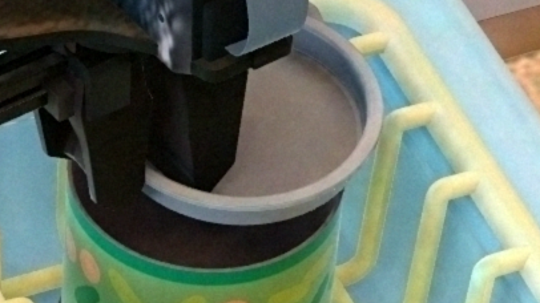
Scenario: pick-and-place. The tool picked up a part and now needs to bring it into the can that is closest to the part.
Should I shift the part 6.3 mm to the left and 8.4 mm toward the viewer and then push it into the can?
Yes. It's already straight, so go ahead.

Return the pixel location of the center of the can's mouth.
(206, 171)

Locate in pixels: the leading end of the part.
(237, 132)

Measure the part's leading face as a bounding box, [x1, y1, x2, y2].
[109, 41, 364, 225]

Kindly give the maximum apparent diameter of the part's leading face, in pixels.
256

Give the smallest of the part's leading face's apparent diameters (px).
184

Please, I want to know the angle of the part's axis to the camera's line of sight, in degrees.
44

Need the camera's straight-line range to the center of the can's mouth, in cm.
88.9 cm

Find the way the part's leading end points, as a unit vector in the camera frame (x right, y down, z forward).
[-0.09, 0.66, 0.74]

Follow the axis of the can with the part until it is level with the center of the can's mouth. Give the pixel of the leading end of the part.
(235, 147)

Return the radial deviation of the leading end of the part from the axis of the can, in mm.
10.5
